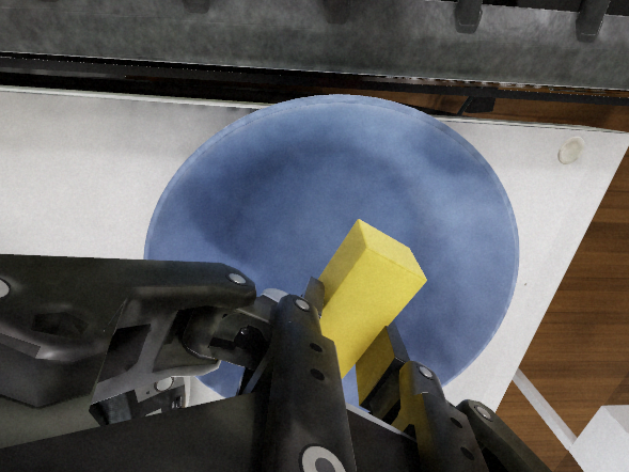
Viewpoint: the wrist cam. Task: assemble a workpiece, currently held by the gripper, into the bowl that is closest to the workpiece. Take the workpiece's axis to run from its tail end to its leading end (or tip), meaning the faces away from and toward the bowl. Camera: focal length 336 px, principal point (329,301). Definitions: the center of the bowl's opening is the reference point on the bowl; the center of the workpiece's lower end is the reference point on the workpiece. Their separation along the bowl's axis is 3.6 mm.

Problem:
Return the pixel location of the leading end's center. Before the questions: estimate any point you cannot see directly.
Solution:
(332,305)
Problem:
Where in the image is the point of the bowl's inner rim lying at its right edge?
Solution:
(510,279)
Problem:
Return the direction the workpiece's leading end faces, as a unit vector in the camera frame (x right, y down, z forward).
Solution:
[-0.05, -0.57, 0.82]
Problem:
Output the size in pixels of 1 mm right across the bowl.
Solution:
2.1
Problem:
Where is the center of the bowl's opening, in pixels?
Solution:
(336,305)
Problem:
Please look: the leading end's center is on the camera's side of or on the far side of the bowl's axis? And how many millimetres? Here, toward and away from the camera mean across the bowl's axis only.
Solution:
camera's side, 3.0 mm
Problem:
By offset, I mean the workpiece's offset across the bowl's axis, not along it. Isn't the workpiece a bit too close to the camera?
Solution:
Yes
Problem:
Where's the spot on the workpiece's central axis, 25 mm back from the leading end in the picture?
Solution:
(336,341)
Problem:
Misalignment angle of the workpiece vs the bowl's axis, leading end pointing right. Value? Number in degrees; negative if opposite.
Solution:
2
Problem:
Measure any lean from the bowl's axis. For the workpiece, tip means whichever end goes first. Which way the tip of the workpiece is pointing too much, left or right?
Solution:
It points too much to the right.
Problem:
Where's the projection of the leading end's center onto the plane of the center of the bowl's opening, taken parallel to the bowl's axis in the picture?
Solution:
(332,300)
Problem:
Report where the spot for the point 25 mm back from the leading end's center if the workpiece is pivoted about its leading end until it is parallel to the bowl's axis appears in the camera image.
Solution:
(338,340)
